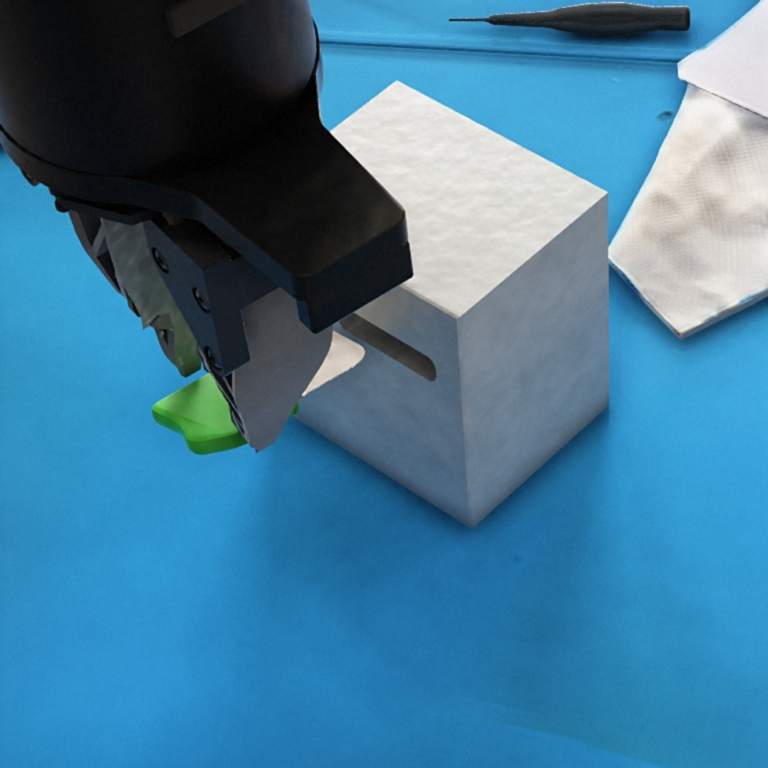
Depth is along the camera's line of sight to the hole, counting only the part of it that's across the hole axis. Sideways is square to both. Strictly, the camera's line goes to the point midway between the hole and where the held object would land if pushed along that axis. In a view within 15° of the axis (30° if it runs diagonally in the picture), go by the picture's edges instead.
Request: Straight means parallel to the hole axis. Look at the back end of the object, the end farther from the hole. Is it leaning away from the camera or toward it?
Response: Away
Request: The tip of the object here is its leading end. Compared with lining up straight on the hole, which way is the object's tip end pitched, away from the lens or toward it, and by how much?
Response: Toward the lens, 6°
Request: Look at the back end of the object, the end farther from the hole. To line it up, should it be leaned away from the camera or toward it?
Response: Toward it
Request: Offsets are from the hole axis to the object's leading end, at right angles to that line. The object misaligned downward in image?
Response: No
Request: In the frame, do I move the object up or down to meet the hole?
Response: down
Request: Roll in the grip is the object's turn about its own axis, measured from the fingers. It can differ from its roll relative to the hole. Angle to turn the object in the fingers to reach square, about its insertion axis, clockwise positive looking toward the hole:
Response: +16°
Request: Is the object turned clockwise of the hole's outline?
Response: No.
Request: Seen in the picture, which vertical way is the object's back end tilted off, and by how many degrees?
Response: Up, 8°
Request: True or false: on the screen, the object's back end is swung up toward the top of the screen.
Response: True
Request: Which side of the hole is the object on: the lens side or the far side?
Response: the far side
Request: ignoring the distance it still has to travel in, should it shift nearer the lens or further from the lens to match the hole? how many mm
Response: nearer the lens, 9 mm
